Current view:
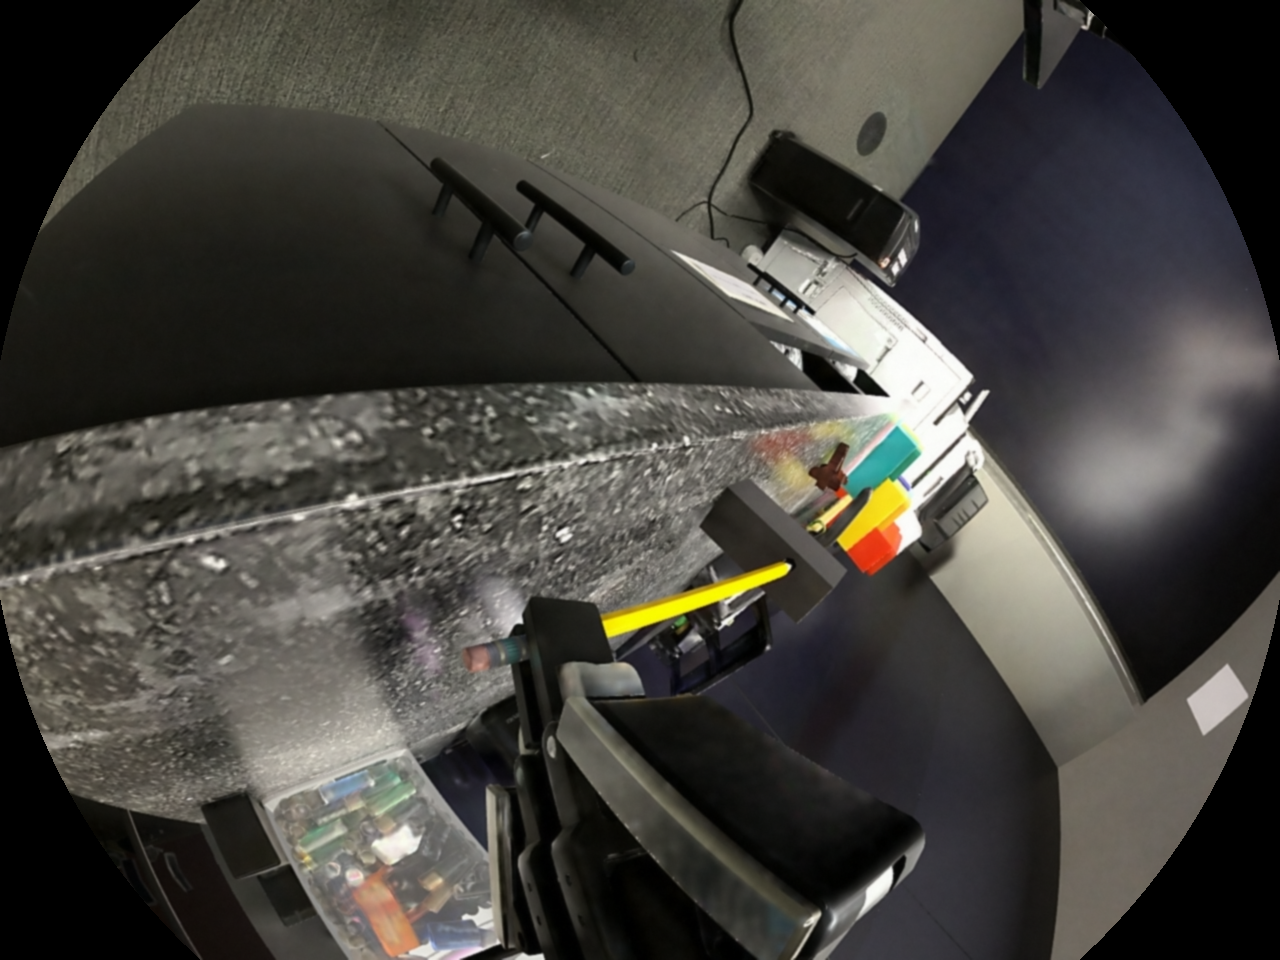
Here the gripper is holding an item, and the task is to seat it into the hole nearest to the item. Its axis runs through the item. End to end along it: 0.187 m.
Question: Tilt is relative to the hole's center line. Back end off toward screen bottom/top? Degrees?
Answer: Toward screen top, 9°
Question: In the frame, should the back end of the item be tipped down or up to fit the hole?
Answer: down
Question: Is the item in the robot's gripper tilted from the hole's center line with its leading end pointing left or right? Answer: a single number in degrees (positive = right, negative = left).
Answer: 4
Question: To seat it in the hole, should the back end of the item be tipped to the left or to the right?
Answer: right
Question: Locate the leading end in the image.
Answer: [790, 565]
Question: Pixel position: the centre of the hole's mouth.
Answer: [789, 564]
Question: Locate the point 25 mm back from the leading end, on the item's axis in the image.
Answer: [770, 573]
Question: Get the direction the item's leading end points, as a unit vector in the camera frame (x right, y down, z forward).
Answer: [0.69, 0.01, 0.73]
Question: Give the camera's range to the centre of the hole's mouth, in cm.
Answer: 26.2 cm
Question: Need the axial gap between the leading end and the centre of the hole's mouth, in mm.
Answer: 4.2
